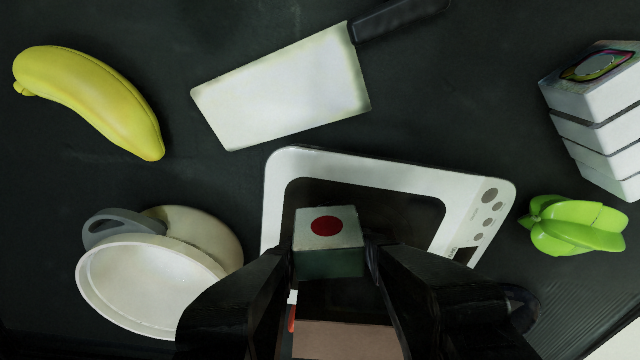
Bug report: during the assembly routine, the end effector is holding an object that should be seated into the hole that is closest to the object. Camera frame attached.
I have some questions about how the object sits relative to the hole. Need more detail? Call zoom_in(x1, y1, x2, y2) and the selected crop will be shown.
zoom_in(210, 80, 490, 360)
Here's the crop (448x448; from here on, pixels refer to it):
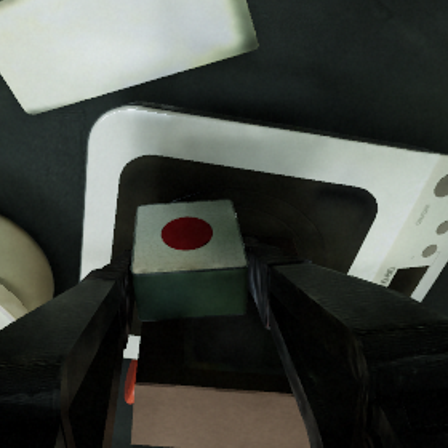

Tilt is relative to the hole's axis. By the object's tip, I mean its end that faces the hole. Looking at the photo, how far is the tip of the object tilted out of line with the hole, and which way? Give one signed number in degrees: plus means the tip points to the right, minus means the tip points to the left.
8.6°

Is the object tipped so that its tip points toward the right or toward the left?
Its tip points toward the right.

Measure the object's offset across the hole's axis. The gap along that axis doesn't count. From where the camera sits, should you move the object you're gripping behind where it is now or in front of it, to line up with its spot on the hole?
In front

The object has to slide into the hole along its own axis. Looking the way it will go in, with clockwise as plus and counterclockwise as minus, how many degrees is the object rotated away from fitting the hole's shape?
-3.0°

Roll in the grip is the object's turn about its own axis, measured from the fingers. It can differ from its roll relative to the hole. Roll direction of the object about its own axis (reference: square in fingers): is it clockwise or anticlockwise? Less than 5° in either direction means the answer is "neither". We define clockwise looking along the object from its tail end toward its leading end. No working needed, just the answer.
neither

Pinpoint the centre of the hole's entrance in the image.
(244, 315)

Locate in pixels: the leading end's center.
(189, 277)

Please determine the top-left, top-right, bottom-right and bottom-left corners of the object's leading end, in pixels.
(142, 247), (231, 241), (248, 315), (137, 323)

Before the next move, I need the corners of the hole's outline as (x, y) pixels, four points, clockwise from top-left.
(190, 271), (285, 279), (310, 370), (191, 361)

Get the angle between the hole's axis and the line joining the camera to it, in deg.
41.8

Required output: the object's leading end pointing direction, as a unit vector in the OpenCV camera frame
[0.06, 0.87, 0.48]

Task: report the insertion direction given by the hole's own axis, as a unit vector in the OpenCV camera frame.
[-0.09, 0.86, 0.49]

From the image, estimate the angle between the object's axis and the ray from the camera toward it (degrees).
44.9

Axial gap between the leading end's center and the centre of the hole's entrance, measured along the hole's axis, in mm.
4 mm

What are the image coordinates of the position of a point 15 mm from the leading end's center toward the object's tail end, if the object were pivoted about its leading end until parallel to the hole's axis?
(194, 247)

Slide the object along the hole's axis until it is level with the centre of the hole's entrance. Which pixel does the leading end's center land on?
(188, 286)
